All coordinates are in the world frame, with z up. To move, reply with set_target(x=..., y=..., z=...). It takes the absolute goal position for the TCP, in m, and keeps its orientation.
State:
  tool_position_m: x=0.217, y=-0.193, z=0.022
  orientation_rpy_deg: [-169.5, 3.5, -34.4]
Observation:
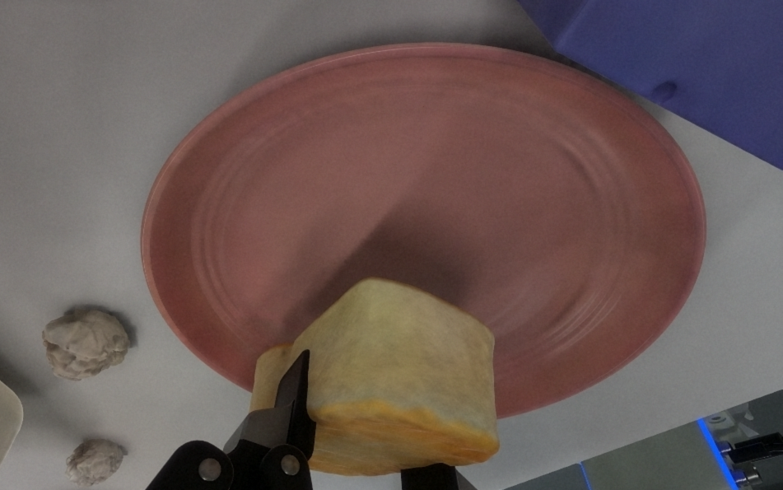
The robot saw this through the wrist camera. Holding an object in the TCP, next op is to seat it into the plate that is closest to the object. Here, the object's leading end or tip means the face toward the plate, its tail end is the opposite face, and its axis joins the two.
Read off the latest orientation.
[-169.5, 3.5, -34.4]
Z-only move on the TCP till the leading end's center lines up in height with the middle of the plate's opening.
set_target(x=0.217, y=-0.193, z=0.011)
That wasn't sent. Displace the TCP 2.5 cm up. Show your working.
Now at x=0.217, y=-0.193, z=0.022
Move by x=0.000, y=0.000, z=0.025
x: 0.217 + 0.000 = 0.217
y: -0.193 + 0.000 = -0.193
z: 0.022 + 0.025 = 0.047
Answer: set_target(x=0.217, y=-0.193, z=0.047)
